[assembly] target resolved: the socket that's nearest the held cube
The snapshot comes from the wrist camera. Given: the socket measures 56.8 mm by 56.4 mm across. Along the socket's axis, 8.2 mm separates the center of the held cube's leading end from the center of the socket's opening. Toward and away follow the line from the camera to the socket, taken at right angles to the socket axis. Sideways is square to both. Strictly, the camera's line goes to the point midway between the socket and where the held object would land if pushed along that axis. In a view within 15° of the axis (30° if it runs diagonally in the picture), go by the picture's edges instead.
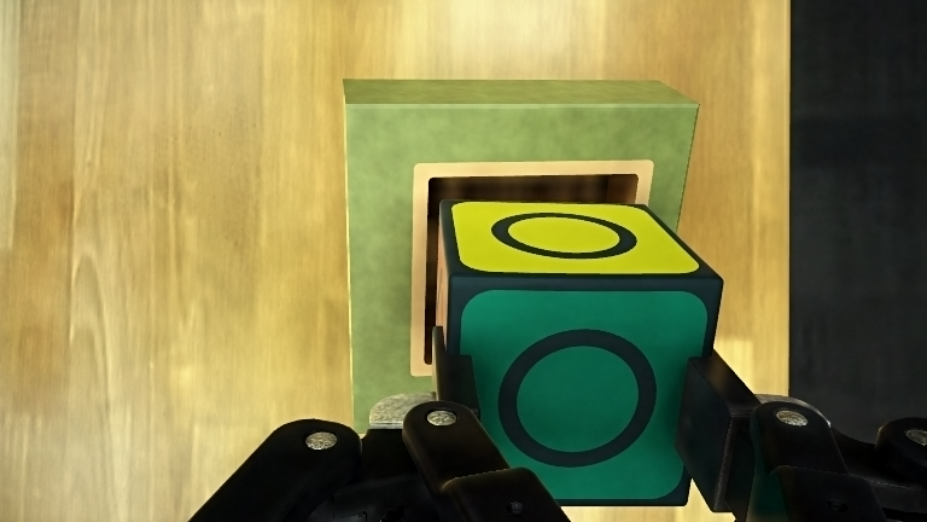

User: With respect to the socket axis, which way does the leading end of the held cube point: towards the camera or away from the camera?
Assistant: Away
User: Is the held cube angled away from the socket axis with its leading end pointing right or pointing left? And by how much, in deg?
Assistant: 3° right
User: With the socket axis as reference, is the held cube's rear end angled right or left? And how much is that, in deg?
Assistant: 3° left
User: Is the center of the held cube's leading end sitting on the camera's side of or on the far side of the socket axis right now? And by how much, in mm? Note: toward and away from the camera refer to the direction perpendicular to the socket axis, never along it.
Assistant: 3.1 mm to the far side
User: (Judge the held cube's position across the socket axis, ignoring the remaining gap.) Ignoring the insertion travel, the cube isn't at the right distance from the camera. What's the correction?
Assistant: Bring it closer to the camera.
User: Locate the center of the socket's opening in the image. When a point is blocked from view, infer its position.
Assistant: [528, 272]
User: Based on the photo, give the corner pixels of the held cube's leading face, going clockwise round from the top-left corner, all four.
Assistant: [439, 198], [647, 202], [625, 385], [433, 384]
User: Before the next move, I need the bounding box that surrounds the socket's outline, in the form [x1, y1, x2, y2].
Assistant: [423, 173, 639, 365]
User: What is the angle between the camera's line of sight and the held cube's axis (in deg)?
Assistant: 24
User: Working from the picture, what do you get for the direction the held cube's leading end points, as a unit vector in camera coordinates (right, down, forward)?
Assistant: [-0.06, -0.34, 0.94]
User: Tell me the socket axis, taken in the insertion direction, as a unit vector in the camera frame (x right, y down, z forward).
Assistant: [-0.17, -0.43, 0.89]
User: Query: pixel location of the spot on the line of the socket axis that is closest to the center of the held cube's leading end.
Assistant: [535, 286]
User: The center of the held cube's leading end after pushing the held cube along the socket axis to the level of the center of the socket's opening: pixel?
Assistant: [529, 282]
